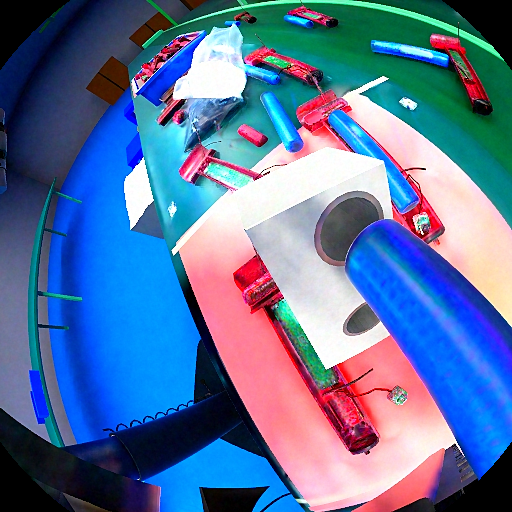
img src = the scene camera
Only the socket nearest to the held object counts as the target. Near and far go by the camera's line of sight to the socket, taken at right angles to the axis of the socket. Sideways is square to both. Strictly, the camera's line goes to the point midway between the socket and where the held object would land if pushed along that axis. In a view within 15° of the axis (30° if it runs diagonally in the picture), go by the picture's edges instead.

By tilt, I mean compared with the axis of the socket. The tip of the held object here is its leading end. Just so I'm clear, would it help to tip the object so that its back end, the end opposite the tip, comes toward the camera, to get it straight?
Yes
